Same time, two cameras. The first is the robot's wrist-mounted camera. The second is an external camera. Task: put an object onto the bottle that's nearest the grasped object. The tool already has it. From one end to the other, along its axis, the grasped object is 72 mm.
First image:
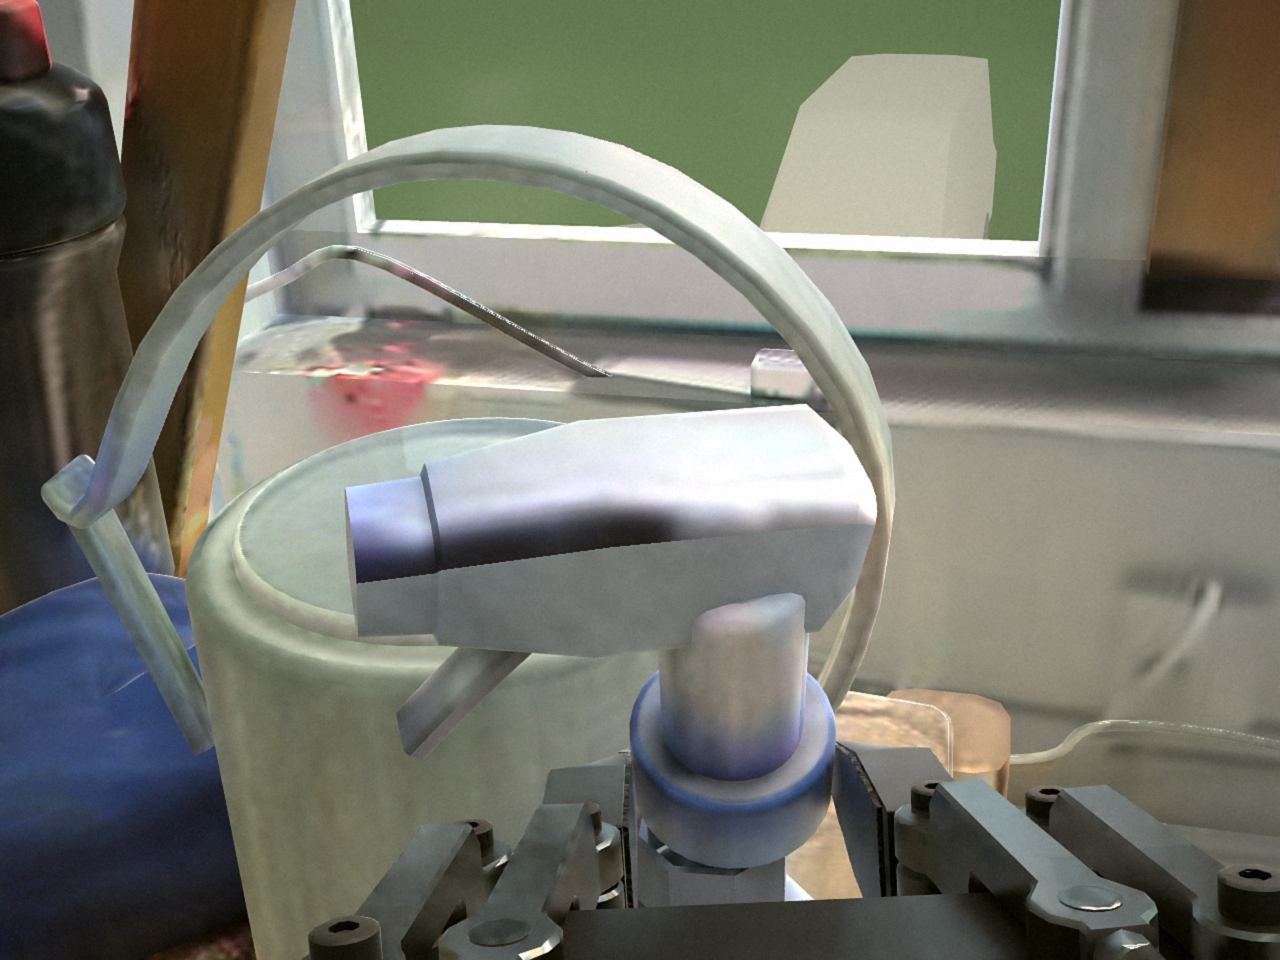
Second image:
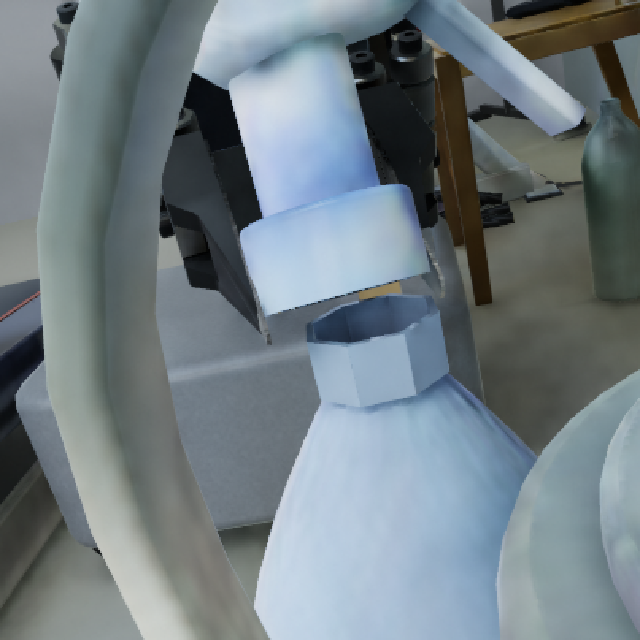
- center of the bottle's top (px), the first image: (709,820)
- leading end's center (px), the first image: (732,780)
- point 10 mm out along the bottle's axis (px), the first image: (708,771)
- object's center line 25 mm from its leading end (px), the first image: (732,685)
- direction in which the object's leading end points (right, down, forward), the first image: [0.04, 0.72, 0.69]
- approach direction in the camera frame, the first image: [0.03, 0.90, 0.44]
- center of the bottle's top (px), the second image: (370,318)
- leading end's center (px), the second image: (345,294)
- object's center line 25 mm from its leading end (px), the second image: (310,158)
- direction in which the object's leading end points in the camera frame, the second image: [0.26, 0.95, 0.16]
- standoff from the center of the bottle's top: 6.4 mm
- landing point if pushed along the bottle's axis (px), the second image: (352,327)
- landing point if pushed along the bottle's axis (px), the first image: (732,811)

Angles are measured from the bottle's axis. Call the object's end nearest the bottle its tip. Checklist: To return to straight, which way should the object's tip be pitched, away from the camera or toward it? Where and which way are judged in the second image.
The tip should be pitched 17° away from the camera.

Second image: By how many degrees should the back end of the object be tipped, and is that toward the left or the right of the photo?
2°, toward the right.

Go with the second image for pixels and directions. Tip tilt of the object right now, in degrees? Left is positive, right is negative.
-2°

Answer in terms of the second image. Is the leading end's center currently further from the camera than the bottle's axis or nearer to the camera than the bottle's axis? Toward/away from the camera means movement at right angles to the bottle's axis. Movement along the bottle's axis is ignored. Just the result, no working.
nearer
